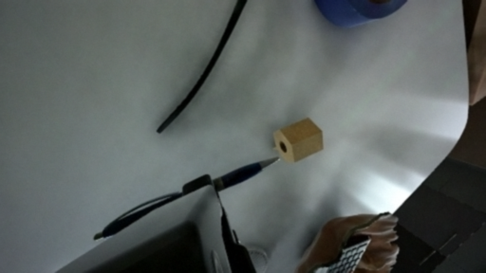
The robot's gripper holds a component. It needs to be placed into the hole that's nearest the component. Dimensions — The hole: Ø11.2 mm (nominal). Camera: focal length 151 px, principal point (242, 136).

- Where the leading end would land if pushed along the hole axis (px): (286, 155)
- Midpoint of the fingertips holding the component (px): (200, 188)
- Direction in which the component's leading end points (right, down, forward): [0.92, -0.34, 0.20]
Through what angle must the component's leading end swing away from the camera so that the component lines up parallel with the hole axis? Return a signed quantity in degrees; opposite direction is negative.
-2
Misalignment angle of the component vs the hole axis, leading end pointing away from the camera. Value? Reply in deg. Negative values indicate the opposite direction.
2
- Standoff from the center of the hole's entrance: 7.1 mm
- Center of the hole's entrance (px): (282, 146)
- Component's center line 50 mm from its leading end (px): (224, 181)
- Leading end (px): (278, 158)
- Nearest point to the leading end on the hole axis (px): (275, 149)
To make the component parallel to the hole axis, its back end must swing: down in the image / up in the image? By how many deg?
Down, 1°
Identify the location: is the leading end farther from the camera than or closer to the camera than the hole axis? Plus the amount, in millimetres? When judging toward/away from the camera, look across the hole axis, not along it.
Can't tell exactly from this view: probably between 2.0 mm closer and 8.0 mm farther. I'd look again from closer, or from another side.
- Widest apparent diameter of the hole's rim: 13 px
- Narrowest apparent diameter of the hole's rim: 5 px
